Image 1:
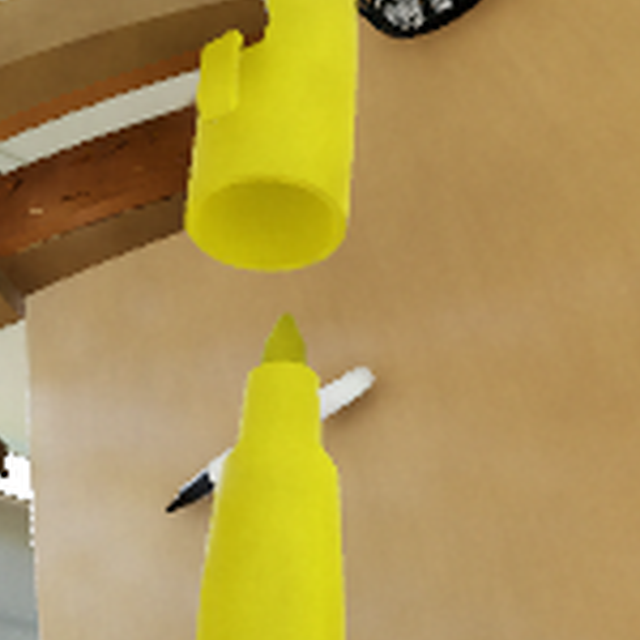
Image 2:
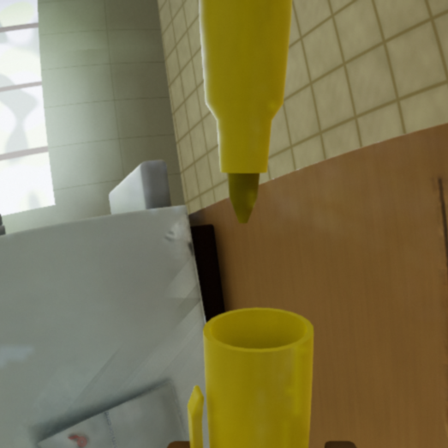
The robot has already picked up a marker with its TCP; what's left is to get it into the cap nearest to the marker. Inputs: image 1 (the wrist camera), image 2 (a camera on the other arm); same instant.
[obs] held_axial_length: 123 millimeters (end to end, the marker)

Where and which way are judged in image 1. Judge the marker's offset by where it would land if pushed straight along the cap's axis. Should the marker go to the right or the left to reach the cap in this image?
The left

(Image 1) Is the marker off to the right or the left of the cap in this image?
The right

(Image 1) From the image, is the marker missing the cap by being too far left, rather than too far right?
No

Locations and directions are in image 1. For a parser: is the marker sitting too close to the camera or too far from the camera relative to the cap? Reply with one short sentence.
It is too close to the camera.

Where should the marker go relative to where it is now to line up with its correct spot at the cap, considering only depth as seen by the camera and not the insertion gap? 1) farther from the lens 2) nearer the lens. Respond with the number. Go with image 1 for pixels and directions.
1

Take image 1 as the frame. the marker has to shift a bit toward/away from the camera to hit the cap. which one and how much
away, 2.4 mm
